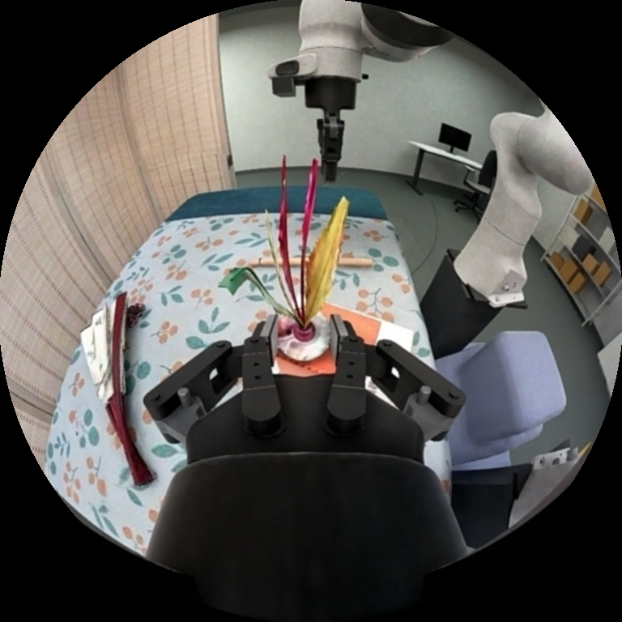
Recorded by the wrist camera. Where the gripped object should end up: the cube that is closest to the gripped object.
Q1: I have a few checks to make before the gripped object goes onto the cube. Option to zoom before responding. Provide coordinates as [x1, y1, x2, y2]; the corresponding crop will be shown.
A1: [120, 60, 470, 410]
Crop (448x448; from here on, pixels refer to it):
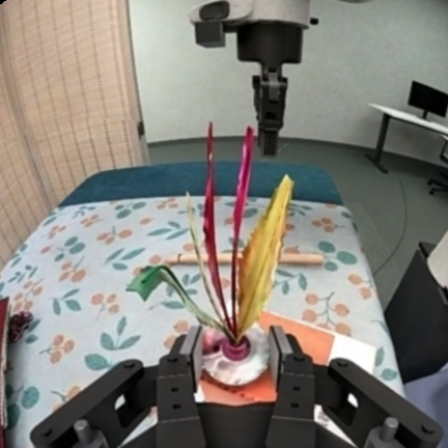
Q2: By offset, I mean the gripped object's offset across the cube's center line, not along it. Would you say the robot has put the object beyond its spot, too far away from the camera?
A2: No
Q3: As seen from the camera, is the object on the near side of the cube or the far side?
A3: near
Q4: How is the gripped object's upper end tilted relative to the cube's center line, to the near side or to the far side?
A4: Near side
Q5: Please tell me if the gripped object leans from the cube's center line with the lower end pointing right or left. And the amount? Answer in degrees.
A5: Left, 2°
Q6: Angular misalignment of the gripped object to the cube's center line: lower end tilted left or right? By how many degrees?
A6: Left, 2°
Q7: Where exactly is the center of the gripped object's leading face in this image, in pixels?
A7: (237, 354)
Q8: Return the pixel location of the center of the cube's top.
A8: (271, 355)
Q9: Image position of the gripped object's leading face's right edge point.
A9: (270, 357)
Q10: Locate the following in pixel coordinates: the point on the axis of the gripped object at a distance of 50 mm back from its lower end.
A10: (237, 314)
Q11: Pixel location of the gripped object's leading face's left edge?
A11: (205, 352)
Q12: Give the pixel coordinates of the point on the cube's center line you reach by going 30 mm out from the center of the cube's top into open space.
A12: (275, 328)
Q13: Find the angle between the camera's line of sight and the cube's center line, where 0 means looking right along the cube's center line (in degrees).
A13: 31°
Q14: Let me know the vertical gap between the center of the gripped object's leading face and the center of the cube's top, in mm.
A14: 10.2 mm
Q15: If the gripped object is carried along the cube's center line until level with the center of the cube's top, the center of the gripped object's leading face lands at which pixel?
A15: (238, 362)
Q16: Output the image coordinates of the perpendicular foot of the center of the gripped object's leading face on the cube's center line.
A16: (272, 347)
